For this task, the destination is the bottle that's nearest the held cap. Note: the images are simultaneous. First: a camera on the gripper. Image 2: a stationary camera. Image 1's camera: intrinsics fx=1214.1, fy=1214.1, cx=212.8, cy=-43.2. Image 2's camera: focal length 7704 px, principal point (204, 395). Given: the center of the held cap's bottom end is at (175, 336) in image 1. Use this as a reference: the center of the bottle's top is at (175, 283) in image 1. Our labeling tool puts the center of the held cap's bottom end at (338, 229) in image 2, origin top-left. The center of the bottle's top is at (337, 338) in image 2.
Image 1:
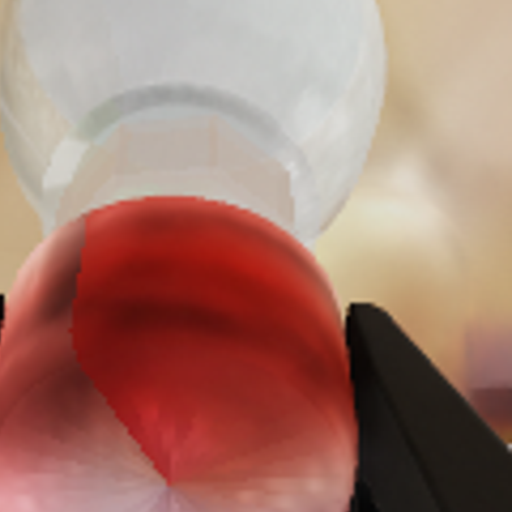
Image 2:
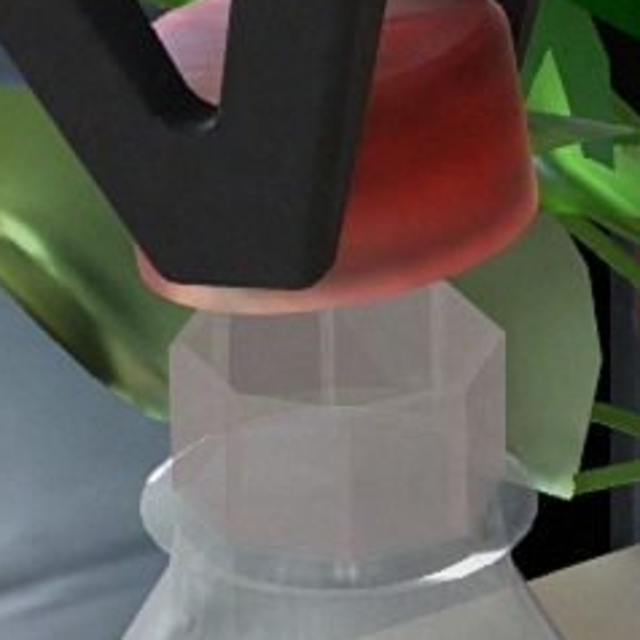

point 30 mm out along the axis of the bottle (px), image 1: (165, 482)
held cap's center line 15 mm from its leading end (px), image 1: (171, 463)
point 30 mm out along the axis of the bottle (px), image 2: (333, 2)
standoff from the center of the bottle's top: 10.0 mm
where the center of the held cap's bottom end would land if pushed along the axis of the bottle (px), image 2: (339, 340)
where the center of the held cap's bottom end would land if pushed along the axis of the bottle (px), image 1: (177, 281)
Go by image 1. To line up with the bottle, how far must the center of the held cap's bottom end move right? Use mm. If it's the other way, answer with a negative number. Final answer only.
-0.2
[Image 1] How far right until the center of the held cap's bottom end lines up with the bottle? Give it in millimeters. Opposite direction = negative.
-0.2
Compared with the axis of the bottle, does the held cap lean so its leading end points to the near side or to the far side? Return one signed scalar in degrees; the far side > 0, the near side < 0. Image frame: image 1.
-10
